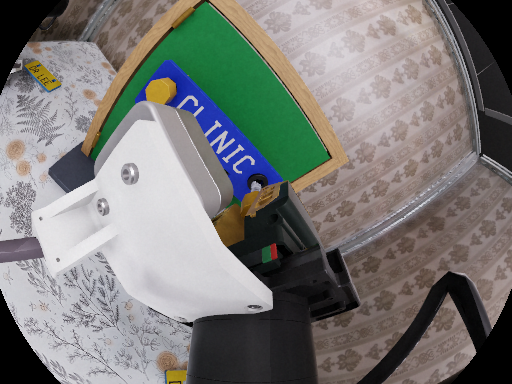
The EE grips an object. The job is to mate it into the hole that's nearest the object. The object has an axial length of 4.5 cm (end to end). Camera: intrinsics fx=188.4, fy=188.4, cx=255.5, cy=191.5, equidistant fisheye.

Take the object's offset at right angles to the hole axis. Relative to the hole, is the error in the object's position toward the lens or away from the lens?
Toward the lens
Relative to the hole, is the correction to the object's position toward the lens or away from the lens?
Away from the lens
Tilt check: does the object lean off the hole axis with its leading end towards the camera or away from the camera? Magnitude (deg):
away, 3 degrees
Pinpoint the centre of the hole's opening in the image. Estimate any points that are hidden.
(257, 184)
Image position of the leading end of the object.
(255, 184)
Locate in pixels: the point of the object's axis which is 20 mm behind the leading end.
(256, 196)
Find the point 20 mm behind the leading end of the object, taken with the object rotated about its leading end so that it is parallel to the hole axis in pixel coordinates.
(256, 197)
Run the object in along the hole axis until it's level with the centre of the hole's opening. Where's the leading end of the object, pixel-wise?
(255, 173)
